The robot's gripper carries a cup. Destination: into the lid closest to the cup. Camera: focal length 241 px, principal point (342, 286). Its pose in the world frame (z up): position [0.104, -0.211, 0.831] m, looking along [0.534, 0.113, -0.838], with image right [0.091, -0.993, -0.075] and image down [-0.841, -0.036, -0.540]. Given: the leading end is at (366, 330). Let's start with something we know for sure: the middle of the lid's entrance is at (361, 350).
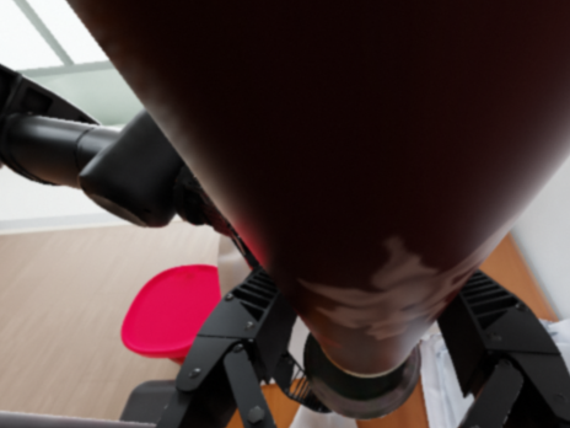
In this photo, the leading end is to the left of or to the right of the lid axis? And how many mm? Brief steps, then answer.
Leading end at (366, 330), lid at (361, 350)
Gap along the axis ≈ 18.3 mm
Pushed straight in, it lands at (365, 339)
Its miss has a component of 4.5 px to the right
Scale that way ≈ 1.32 px/mm
Offset = 4.5 / 1.32 = 3.4 mm
=> right, 3.4 mm
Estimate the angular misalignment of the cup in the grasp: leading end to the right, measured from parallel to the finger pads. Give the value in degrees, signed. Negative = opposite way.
0
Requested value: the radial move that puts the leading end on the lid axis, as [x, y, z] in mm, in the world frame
[-8.4, 3.0, 0.0]
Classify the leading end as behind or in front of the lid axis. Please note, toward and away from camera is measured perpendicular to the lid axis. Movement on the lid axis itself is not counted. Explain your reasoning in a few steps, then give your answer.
Leading end at (366, 330), lid at (361, 350)
Gap along the axis ≈ 18.3 mm
Pushed straight in, it lands at (365, 339)
Its miss has a component of 10.5 px away from the viewer
Scale that way ≈ 1.28 px/mm
Offset = 10.5 / 1.28 = 8.2 mm
=> behind
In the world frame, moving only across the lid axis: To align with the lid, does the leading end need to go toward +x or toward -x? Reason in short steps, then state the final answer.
Move to the right ≈ -3.4 mm, along [0.05, -1.00, 0.00]
Move away from the viewer ≈ -8.2 mm, along [1.00, 0.05, 0.00]
x: -3.4 × 0.05 + -8.2 × 1.0 = -8.4 mm
=> -x
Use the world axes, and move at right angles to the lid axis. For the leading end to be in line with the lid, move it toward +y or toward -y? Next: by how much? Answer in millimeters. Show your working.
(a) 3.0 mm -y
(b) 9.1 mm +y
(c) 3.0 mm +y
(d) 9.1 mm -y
Move to the right ≈ -3.4 mm, along [0.05, -1.00, 0.00]
Move away from the viewer ≈ -8.2 mm, along [1.00, 0.05, 0.00]
y: -3.4 × -1.0 + -8.2 × 0.05 = 3.0 mm
=> c
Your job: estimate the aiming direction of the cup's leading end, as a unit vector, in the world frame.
[0.02, 0.00, -1.00]
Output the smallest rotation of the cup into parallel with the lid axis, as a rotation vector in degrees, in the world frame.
[0, 1, 0]
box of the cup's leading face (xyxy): [321, 291, 412, 377]
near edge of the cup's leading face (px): (366, 377)
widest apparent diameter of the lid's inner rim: 95 px
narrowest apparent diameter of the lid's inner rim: 92 px
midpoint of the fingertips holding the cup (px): (367, 262)
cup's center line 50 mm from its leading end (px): (366, 295)
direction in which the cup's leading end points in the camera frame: [0.08, 0.53, 0.85]
